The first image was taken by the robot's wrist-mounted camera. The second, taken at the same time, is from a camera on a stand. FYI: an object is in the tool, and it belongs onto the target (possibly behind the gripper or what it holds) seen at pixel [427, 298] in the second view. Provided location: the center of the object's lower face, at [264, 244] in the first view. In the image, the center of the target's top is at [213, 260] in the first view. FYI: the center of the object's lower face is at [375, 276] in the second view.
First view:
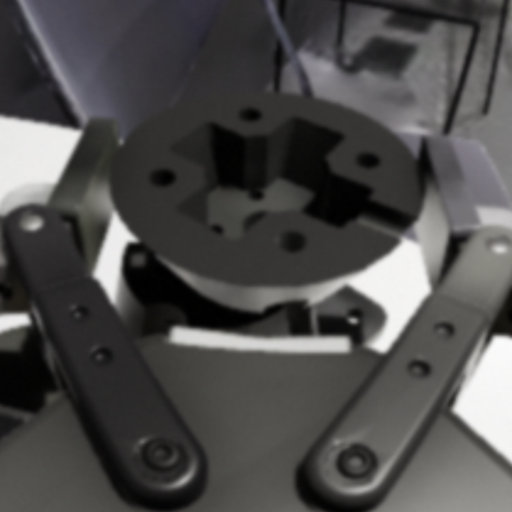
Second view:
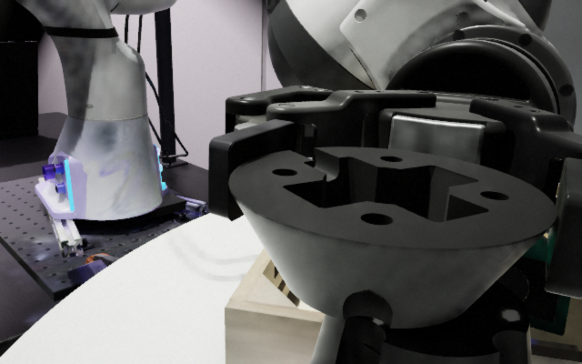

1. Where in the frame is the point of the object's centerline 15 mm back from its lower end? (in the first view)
[266, 201]

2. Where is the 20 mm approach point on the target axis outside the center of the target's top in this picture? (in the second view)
[436, 224]

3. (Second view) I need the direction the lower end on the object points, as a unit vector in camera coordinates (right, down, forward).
[-0.05, 0.95, 0.29]

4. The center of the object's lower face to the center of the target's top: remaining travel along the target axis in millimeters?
4 mm

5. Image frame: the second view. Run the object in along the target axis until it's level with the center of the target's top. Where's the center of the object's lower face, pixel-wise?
[374, 291]

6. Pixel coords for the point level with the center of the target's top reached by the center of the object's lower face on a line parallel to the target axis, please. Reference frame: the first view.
[263, 255]

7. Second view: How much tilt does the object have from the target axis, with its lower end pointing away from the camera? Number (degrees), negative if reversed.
-1

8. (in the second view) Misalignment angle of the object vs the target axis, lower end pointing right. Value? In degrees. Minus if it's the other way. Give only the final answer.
-1

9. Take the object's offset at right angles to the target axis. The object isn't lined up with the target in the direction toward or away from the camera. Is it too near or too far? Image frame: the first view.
Too far

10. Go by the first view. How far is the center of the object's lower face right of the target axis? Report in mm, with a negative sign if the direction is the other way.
13

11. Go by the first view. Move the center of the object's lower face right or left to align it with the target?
left
